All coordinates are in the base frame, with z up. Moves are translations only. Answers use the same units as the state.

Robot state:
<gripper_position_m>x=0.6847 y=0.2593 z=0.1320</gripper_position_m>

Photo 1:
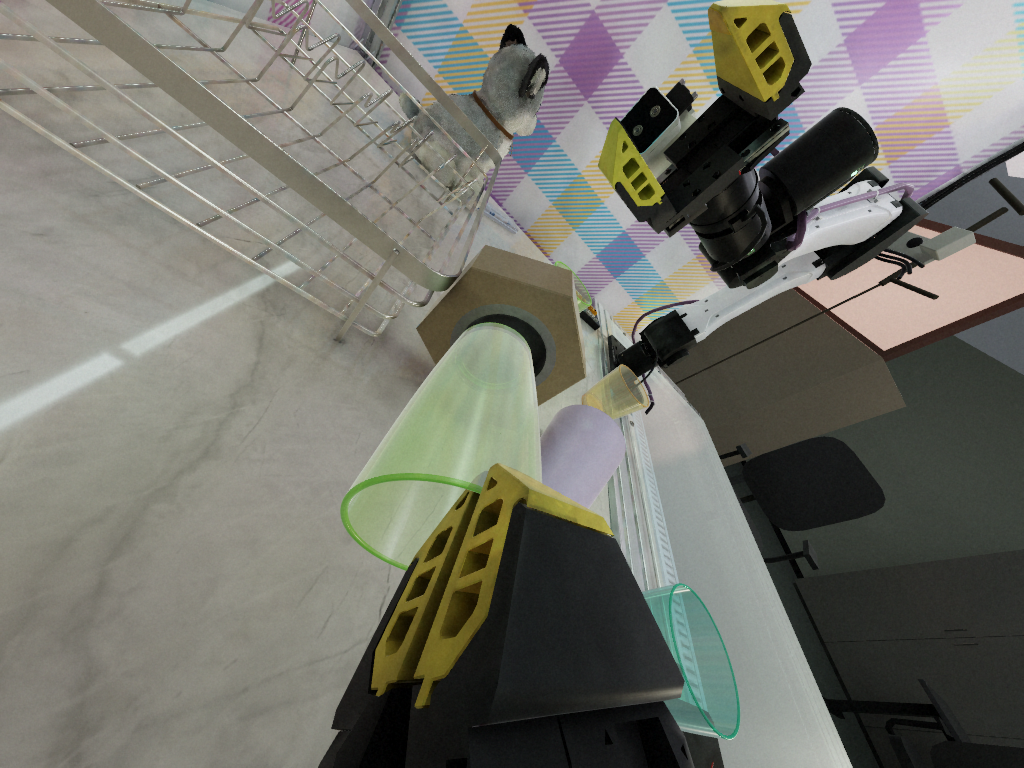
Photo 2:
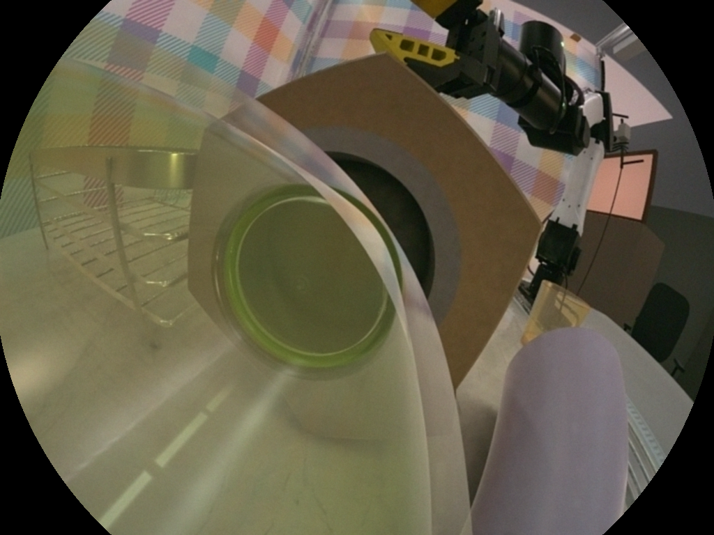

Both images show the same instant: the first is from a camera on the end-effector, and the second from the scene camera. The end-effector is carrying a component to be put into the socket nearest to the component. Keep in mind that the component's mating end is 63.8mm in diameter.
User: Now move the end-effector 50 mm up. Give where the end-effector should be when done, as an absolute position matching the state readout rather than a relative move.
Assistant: x=0.6847 y=0.2593 z=0.1820
